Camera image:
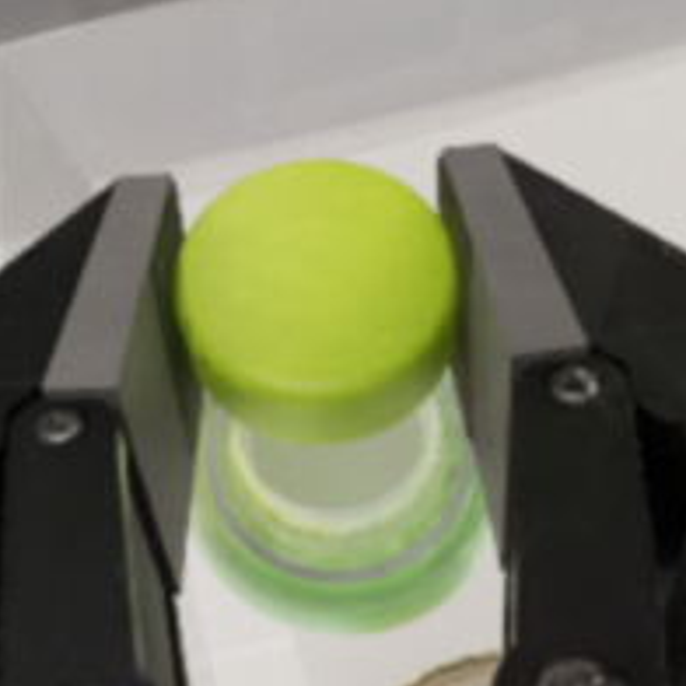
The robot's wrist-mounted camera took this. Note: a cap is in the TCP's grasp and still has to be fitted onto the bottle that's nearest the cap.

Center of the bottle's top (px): (332, 415)
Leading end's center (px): (321, 322)
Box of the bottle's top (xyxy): [236, 324, 429, 511]
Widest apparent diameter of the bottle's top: 194 px
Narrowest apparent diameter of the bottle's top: 185 px
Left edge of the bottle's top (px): (234, 415)
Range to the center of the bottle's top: 12.1 cm
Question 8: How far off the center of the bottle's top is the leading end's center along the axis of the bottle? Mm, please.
Can't tell exactly from nearly end-on: roughly 11 to 24 mm. A look from the side would settle it.
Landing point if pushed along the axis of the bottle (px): (329, 372)
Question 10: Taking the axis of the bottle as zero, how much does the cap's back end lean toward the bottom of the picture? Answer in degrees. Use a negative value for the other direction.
-9.6
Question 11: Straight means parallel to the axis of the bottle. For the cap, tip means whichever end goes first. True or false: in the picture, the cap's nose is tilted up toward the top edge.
False
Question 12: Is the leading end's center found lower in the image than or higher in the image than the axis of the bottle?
Higher
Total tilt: 9.7°
